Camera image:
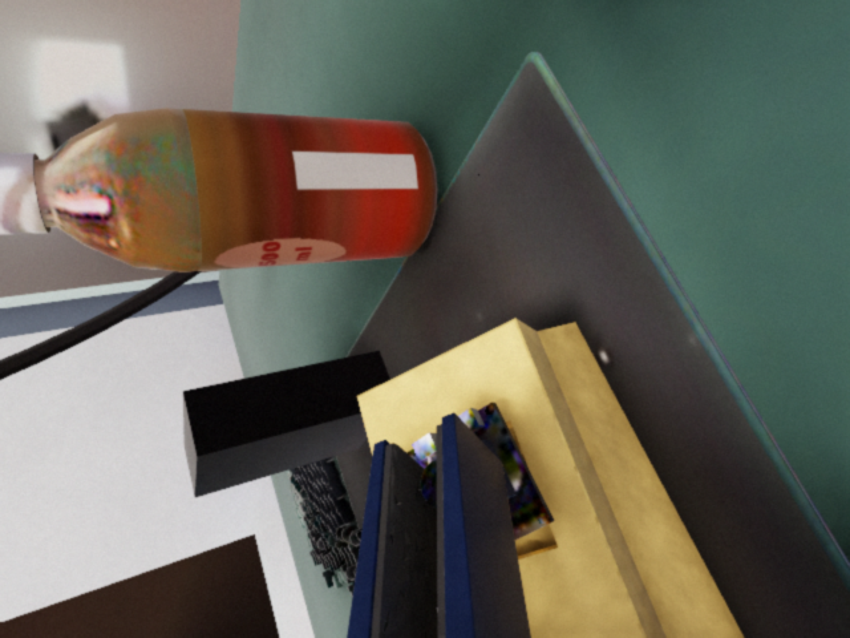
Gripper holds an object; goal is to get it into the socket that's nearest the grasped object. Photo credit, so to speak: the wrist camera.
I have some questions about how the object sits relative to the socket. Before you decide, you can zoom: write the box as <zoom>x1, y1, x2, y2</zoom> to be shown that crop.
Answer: <zoom>310, 280, 660, 630</zoom>
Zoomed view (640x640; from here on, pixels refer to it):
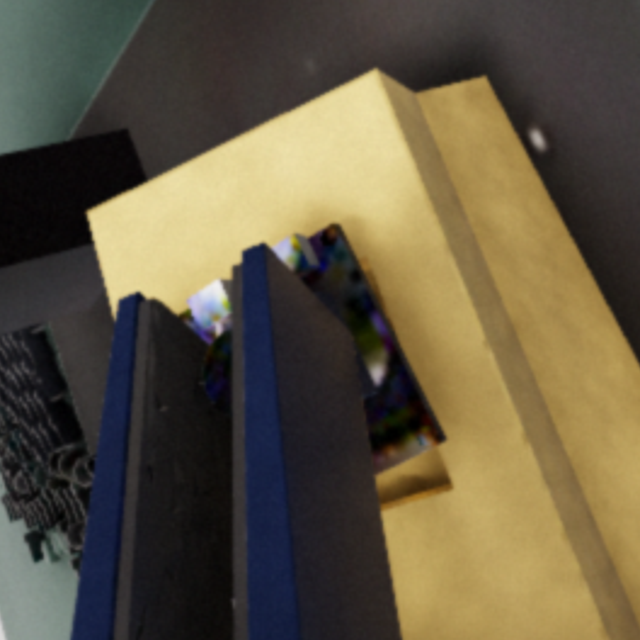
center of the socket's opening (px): (307, 402)
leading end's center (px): (296, 377)
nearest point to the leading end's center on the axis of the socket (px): (297, 404)
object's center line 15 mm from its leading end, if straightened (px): (257, 383)

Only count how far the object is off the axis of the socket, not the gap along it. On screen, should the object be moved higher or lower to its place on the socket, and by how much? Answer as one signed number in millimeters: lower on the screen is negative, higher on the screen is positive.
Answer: -4 mm

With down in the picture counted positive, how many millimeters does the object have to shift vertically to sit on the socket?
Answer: 4 mm

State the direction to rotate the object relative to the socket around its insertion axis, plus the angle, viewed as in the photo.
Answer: clockwise, 7°
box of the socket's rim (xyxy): [184, 253, 453, 552]
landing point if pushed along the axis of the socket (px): (306, 376)
